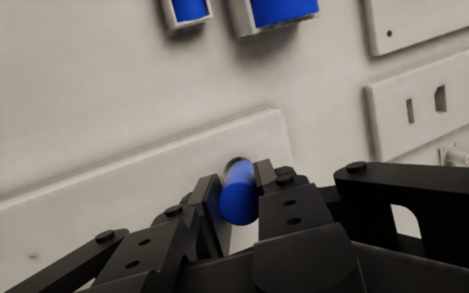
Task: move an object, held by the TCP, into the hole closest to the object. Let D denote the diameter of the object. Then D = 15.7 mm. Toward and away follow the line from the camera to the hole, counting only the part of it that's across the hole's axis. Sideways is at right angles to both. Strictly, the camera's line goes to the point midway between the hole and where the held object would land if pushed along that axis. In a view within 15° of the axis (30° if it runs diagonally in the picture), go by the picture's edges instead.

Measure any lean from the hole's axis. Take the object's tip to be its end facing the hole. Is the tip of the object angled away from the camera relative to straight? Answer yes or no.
yes
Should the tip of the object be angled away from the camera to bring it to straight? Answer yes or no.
no
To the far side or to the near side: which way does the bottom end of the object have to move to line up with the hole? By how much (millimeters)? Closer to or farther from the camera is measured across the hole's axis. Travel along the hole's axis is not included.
0.3 mm to the far side
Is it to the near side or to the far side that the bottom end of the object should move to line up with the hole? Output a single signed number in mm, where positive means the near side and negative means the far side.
-0.3
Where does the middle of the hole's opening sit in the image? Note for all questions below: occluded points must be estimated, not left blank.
x=239, y=173
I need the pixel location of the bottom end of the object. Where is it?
x=244, y=176
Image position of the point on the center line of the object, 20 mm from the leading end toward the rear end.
x=243, y=185
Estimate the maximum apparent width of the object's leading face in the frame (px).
33
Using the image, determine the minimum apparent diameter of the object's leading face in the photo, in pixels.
32
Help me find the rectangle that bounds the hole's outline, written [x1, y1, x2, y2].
[223, 157, 254, 190]
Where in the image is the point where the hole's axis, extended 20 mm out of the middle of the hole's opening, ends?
x=257, y=184
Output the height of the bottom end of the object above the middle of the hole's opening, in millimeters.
6.4
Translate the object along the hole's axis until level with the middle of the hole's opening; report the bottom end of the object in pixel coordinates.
x=238, y=173
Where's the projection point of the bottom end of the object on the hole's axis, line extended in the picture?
x=244, y=176
